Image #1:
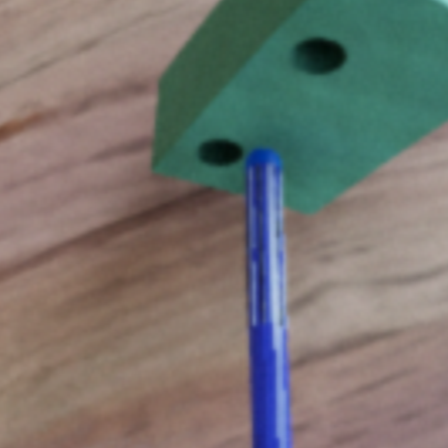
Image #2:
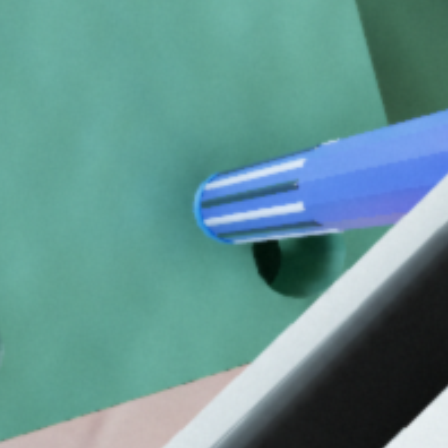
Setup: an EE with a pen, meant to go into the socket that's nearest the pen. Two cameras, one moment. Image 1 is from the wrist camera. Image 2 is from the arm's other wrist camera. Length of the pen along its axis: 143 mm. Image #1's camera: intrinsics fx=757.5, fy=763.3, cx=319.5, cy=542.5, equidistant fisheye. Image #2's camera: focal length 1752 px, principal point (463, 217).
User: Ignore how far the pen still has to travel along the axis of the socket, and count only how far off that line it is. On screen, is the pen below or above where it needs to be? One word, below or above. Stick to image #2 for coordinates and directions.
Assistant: above
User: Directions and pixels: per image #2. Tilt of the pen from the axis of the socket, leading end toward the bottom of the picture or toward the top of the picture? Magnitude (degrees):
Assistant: Up, 0.1 degrees
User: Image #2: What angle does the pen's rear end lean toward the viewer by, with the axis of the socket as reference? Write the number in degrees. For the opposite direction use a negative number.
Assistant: 2.6
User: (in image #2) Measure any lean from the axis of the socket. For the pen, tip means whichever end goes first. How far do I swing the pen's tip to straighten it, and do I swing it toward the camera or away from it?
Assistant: 2.6°, toward the camera
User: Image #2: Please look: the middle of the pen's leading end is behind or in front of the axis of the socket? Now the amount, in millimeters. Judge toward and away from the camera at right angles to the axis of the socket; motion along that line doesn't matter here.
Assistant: In front, 7.3 mm
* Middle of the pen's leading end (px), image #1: (262, 155)
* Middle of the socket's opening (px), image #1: (219, 153)
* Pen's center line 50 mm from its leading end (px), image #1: (270, 403)
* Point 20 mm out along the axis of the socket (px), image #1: (216, 242)
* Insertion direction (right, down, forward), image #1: [-0.02, -1.00, 0.08]
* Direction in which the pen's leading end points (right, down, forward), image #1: [-0.05, -0.99, 0.12]
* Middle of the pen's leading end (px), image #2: (226, 208)
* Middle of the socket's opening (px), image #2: (299, 249)
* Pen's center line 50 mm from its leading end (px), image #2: (397, 174)
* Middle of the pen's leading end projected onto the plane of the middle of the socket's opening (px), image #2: (218, 209)
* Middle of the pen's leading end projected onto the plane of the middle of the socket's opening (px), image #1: (262, 144)
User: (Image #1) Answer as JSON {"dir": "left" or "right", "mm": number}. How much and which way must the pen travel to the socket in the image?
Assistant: {"dir": "left", "mm": 8.2}
